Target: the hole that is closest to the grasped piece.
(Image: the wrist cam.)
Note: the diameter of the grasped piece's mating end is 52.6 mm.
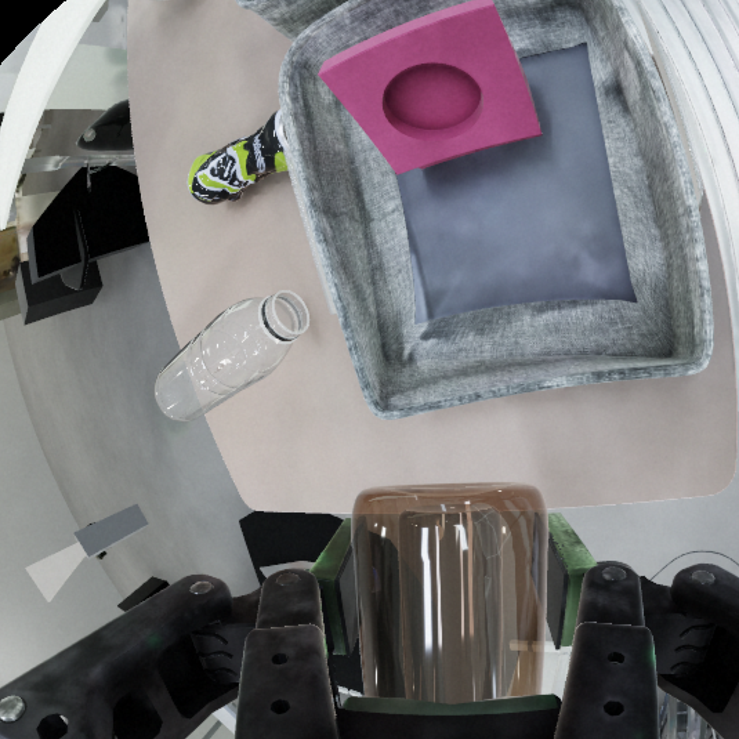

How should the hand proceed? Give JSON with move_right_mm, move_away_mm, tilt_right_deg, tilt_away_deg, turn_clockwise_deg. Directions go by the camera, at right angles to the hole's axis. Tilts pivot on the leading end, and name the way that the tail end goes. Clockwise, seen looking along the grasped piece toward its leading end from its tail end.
{"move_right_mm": -3.2, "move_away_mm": 10.8, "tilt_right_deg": -1, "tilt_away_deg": -7, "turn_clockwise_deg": 0}
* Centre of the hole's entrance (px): [432, 104]
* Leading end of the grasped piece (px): [448, 484]
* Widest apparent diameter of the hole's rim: 101 px
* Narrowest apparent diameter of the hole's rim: 78 px
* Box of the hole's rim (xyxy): [382, 62, 483, 141]
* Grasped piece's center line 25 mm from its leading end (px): [450, 575]
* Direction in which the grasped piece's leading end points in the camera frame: [-0.03, -0.99, 0.10]
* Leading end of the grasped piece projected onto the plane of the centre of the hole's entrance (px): [438, 87]
